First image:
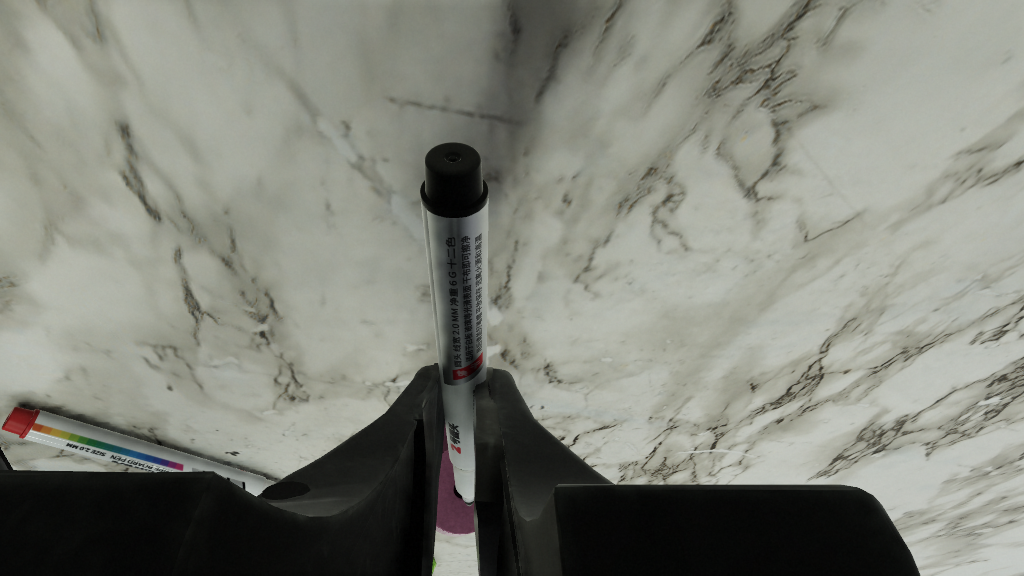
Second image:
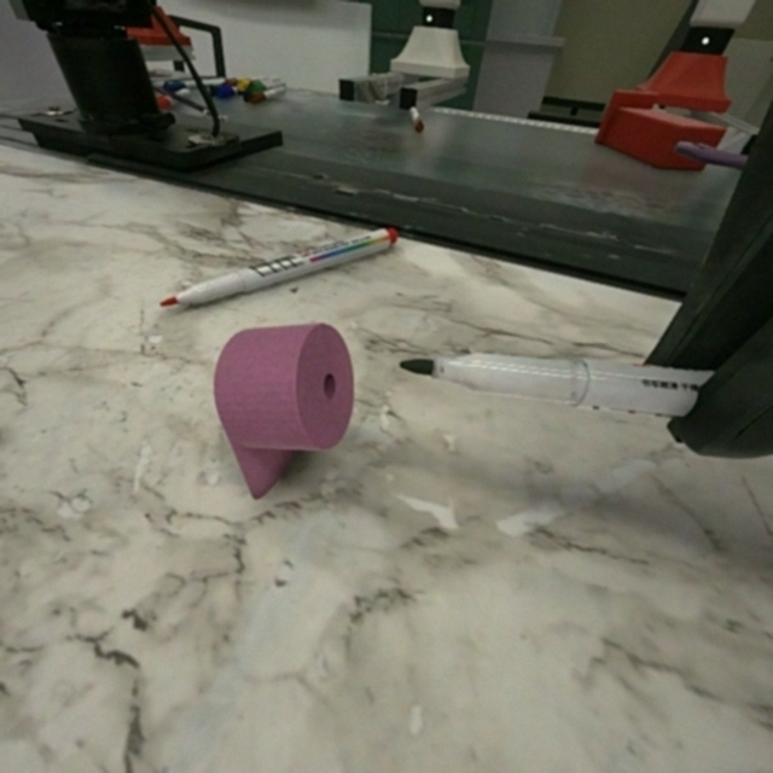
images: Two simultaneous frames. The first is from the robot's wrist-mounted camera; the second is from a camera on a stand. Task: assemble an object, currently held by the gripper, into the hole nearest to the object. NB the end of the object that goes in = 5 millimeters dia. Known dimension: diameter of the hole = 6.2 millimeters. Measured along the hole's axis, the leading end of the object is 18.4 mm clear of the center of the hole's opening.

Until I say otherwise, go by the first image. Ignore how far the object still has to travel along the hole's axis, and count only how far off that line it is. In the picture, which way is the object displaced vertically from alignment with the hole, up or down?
Down

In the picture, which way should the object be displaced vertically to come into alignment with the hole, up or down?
Up

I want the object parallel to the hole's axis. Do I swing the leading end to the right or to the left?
Left

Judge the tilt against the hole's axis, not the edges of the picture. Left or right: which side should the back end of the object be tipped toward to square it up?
Right

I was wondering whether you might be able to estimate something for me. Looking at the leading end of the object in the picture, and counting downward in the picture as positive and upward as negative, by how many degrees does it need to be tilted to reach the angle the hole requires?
-17°
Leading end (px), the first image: (469, 504)
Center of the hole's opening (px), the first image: (462, 489)
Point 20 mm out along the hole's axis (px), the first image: (468, 482)
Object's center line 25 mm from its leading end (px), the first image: (467, 471)
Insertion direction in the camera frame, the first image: [-0.18, 0.41, 0.89]
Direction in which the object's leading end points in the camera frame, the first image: [-0.03, 0.66, 0.75]
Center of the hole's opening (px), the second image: (329, 386)
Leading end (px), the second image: (399, 364)
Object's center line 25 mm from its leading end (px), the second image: (519, 376)
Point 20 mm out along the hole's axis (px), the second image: (412, 385)
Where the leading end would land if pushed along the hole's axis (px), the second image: (319, 367)
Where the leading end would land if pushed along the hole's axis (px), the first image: (463, 508)

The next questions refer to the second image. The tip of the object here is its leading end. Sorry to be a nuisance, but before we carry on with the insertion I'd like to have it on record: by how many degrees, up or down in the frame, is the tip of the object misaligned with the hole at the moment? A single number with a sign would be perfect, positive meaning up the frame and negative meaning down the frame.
+8°

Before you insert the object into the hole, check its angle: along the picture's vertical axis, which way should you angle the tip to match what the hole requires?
Down
